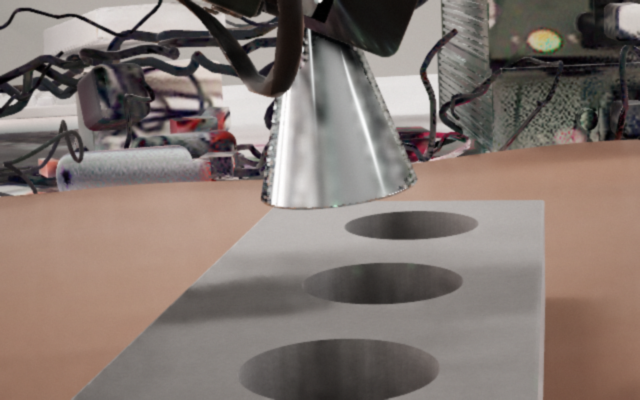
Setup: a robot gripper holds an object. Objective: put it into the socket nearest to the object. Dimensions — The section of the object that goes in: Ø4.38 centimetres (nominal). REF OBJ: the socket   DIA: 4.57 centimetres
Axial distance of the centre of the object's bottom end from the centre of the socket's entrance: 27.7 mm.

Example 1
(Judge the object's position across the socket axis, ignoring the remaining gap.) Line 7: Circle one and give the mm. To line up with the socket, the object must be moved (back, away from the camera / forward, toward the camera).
Back, away from the camera, 2.5 mm

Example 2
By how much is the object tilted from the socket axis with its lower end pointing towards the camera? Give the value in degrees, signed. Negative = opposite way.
-2

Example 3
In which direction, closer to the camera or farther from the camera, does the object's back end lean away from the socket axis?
Closer

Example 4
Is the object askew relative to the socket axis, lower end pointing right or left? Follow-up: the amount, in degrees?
5 deg right

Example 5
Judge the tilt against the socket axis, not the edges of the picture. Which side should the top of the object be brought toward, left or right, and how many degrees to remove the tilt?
Right, 5°
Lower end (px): [339, 189]
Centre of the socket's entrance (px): [382, 282]
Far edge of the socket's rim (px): [380, 262]
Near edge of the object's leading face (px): [338, 207]
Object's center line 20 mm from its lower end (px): [329, 118]
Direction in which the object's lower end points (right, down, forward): [0.13, 0.97, 0.22]
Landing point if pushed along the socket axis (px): [342, 285]
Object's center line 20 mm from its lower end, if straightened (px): [336, 117]
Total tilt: 5 deg
